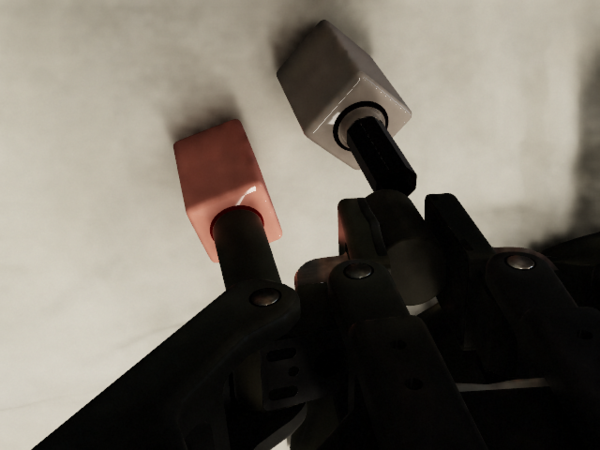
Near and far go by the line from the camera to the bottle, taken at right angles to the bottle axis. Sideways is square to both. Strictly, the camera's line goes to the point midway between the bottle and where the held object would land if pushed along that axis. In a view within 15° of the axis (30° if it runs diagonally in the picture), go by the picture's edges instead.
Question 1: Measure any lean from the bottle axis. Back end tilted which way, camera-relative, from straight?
Toward the camera.

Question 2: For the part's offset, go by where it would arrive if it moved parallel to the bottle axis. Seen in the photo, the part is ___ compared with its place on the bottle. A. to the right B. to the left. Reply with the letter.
B

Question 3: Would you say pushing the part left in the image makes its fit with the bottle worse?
Yes
